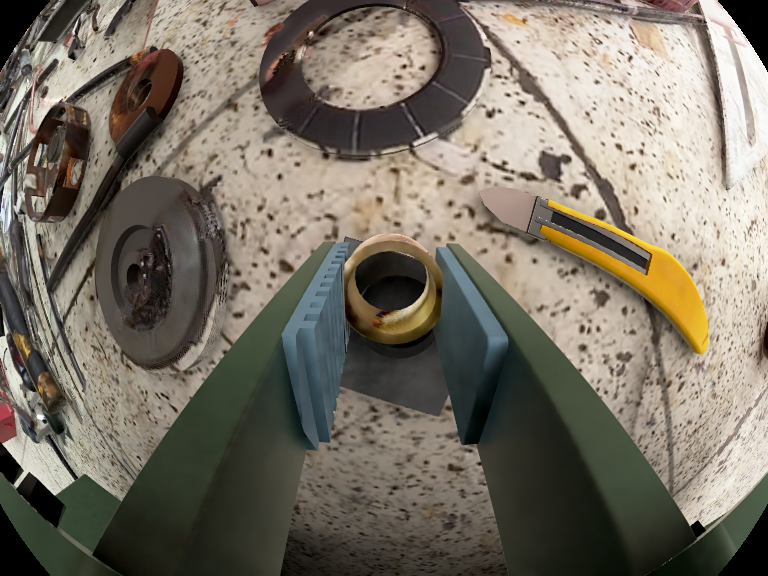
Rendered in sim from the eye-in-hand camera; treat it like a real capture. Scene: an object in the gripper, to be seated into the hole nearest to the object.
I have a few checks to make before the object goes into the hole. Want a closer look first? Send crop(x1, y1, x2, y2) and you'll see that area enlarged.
crop(200, 80, 520, 400)
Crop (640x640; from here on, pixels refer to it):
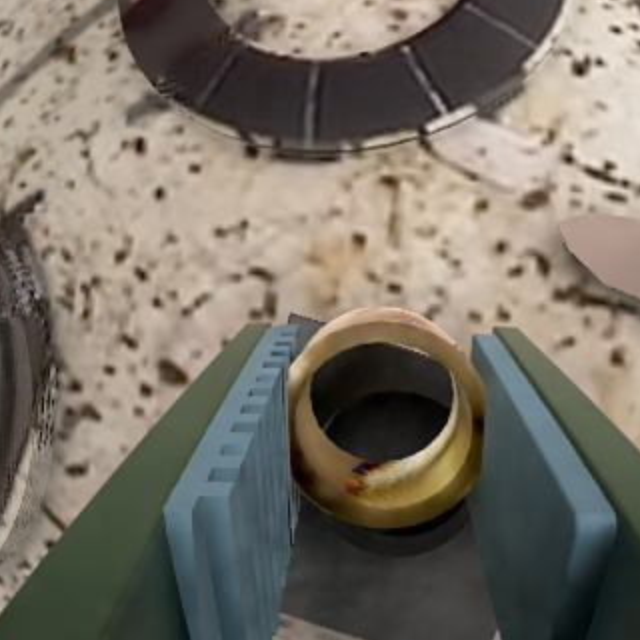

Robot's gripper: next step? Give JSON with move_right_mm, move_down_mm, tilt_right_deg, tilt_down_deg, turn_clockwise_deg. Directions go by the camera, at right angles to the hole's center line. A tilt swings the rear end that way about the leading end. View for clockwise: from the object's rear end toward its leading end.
{"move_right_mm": 1.7, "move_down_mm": 13.5, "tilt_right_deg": -5, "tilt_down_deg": -8, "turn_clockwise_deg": 0}

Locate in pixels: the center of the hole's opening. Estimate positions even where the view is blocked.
[395, 477]

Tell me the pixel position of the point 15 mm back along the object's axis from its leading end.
[383, 423]

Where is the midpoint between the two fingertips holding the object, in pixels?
[381, 409]

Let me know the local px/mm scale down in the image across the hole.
6.2

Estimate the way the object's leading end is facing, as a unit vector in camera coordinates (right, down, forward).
[0.01, -0.26, 0.97]

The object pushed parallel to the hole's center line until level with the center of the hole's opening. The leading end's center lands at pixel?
[384, 391]
